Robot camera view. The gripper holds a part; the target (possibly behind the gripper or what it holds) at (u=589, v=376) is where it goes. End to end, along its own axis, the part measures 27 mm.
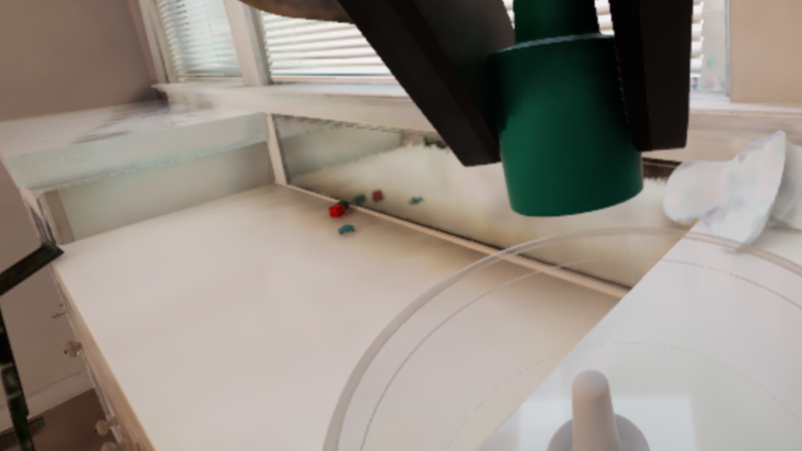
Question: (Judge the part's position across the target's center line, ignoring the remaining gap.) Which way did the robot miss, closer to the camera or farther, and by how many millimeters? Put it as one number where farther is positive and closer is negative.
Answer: -4 mm
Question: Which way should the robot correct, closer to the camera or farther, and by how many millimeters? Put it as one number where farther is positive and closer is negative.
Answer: +4 mm
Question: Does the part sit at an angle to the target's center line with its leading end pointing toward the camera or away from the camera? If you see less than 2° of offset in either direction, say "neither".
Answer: Toward
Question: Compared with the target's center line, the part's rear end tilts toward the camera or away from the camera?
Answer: Away
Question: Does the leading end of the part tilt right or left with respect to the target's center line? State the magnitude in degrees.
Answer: Right, 1.7°
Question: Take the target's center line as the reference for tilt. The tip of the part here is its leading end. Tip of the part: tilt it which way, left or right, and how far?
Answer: 1.7° to the left
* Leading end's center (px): (578, 198)
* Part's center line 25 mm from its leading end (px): (555, 11)
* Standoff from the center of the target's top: 32 mm
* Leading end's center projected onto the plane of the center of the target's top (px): (596, 394)
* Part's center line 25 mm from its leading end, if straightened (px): (560, 8)
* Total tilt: 7.2°
